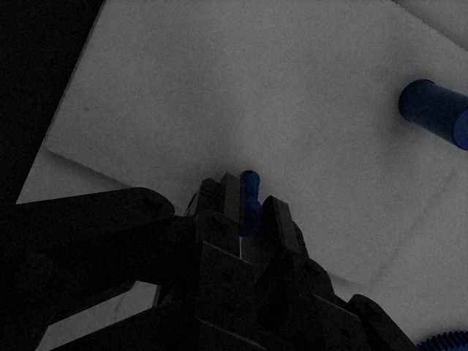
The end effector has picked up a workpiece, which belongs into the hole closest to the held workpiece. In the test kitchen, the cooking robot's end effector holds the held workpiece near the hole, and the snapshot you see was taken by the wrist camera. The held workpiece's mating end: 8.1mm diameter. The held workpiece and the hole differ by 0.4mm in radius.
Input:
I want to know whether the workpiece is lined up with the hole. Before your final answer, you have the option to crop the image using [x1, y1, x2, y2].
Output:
[200, 140, 300, 240]
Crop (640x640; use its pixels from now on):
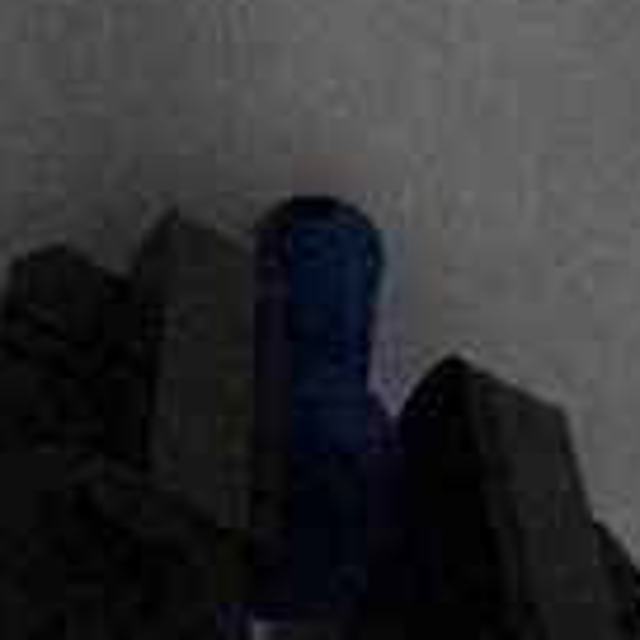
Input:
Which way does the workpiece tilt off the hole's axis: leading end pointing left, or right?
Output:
Right
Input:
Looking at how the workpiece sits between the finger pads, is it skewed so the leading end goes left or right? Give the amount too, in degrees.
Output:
Right, 2 degrees
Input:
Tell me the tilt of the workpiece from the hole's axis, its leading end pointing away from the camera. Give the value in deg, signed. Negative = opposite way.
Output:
-1
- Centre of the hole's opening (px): (310, 264)
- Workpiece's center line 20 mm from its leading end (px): (287, 446)
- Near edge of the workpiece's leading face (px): (292, 218)
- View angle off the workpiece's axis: 29 degrees
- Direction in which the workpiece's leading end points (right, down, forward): [0.10, -0.46, 0.88]
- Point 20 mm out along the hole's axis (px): (363, 402)
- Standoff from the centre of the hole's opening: 1.6 mm
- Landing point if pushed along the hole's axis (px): (310, 265)
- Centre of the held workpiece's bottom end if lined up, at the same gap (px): (314, 274)
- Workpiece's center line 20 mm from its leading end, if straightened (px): (367, 415)
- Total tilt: 14 degrees
